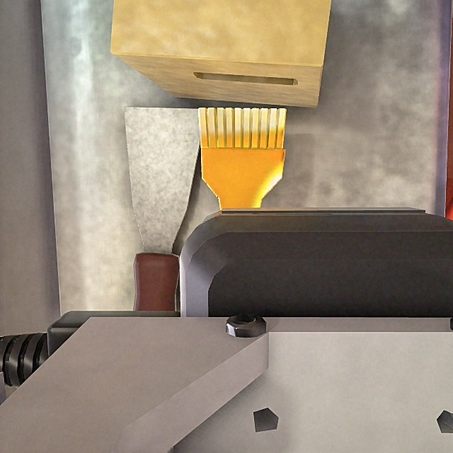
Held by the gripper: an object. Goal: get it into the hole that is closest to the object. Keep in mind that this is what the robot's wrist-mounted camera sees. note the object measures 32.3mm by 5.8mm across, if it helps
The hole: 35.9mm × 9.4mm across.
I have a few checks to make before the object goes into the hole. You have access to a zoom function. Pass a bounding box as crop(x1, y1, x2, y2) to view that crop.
crop(100, 0, 320, 220)
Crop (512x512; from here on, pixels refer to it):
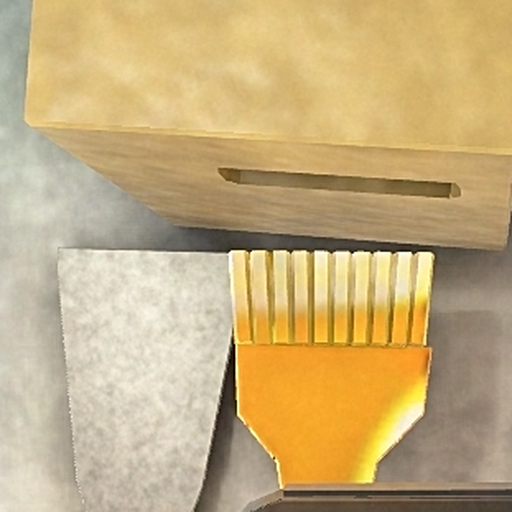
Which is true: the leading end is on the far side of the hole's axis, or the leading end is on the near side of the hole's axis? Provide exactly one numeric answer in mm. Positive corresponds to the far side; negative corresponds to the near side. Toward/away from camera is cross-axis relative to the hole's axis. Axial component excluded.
9.3
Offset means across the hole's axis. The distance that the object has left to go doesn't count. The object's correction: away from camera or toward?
Toward the camera.
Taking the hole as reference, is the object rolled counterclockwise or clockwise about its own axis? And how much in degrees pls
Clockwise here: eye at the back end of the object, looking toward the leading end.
11° clockwise
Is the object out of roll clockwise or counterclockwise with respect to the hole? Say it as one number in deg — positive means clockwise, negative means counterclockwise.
11
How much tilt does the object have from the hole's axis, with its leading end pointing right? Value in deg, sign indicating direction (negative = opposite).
-6
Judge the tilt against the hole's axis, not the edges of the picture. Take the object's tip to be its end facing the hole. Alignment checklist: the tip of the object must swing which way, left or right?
right
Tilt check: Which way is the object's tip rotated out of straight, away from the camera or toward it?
The tip is rotated 2° away from the camera.
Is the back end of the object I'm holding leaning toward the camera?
Yes.
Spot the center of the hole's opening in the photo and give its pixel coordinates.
[338, 183]
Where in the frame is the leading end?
[331, 254]
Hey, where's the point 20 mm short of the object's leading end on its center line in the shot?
[329, 381]
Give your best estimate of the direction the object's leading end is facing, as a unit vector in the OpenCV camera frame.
[0.01, -1.00, -0.07]
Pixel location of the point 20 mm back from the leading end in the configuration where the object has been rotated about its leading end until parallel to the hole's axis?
[317, 381]
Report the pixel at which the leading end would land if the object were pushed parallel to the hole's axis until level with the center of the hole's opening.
[337, 197]
